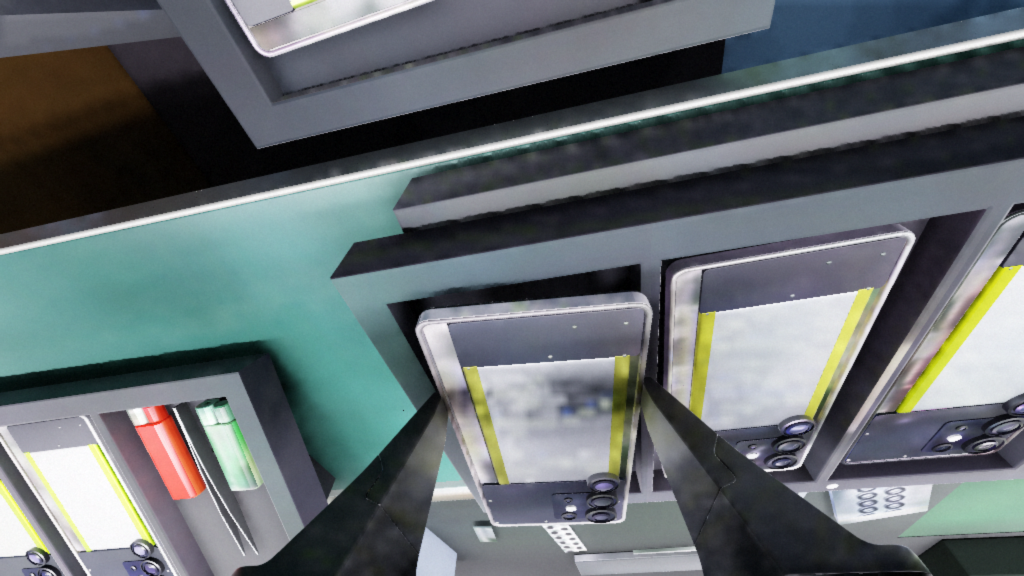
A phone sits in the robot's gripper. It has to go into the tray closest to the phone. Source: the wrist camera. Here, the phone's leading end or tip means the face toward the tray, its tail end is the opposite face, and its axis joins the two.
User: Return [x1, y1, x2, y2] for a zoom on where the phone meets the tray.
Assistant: [160, 46, 690, 576]
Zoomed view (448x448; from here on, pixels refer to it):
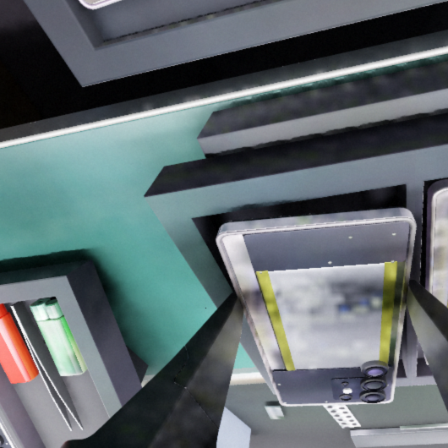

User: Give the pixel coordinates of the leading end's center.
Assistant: (327, 330)

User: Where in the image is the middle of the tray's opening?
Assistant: (326, 318)

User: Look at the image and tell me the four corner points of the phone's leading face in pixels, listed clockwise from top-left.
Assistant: (217, 221), (411, 204), (389, 393), (282, 397)

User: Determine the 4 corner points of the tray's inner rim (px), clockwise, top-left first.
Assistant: (190, 218), (407, 183), (407, 378), (286, 386)

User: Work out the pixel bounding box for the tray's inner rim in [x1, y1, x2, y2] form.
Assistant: [190, 183, 407, 386]

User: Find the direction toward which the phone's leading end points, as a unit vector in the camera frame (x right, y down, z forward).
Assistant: [0.02, -0.60, 0.80]

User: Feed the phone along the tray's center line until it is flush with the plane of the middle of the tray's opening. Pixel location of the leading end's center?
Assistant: (326, 315)

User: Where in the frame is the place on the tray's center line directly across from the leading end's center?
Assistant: (327, 334)

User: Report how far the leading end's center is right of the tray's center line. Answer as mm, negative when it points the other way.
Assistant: 0

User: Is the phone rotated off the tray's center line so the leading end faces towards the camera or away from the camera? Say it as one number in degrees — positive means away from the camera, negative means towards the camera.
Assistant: +1

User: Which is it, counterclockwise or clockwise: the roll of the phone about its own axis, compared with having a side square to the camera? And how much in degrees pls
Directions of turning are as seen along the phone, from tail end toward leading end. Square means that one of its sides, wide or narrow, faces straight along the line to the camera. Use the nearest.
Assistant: Counterclockwise, 2°

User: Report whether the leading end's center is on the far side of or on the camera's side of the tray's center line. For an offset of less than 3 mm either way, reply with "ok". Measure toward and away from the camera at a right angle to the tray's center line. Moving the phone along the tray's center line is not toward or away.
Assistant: Camera's side

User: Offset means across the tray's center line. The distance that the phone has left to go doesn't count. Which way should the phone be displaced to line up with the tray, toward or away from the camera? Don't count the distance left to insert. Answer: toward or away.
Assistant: away

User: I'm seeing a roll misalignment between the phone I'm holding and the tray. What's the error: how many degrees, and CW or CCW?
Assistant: 5° CW

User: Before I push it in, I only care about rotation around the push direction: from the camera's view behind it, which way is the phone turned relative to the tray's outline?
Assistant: Clockwise

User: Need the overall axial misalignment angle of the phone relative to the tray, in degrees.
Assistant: 1°
